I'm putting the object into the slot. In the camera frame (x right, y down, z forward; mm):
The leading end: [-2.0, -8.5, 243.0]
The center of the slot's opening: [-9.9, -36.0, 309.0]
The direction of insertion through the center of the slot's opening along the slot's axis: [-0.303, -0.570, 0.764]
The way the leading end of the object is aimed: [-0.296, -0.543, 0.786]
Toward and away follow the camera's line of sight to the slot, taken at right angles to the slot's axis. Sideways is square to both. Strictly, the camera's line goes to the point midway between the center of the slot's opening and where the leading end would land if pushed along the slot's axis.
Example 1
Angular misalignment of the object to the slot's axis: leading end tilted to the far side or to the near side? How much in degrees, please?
far side, 2°

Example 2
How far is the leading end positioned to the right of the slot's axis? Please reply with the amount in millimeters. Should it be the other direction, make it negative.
-5.3

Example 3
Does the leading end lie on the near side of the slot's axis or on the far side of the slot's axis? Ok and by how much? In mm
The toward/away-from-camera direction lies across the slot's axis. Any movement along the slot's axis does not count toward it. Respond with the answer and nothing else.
near side, 21.4 mm
